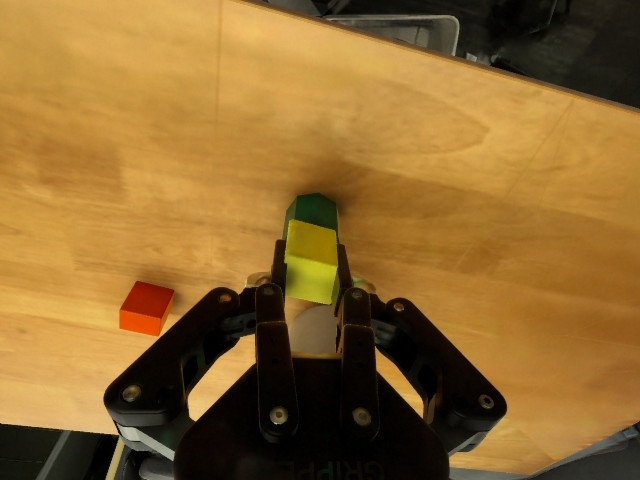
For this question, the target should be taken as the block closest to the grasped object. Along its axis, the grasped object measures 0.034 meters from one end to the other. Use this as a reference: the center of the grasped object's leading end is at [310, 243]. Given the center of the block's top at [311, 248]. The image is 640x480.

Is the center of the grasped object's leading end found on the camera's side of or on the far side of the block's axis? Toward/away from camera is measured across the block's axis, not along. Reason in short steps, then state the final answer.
Leading end at [310, 243], block at [311, 248]
Gap along the axis ≈ 8.8 mm
Pushed straight on, it lands at [311, 234]
Its miss has a component of 14.0 px towards the camera
Scale that way ≈ 1.2 px/mm
Offset = 14.0 / 1.2 = 11.7 mm
=> camera's side
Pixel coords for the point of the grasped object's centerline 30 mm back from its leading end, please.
[310, 276]
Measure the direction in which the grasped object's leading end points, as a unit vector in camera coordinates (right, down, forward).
[-0.01, -0.59, 0.81]
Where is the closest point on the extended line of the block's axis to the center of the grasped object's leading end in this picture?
[311, 257]
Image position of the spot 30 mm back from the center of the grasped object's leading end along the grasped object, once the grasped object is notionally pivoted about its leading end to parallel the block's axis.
[309, 279]
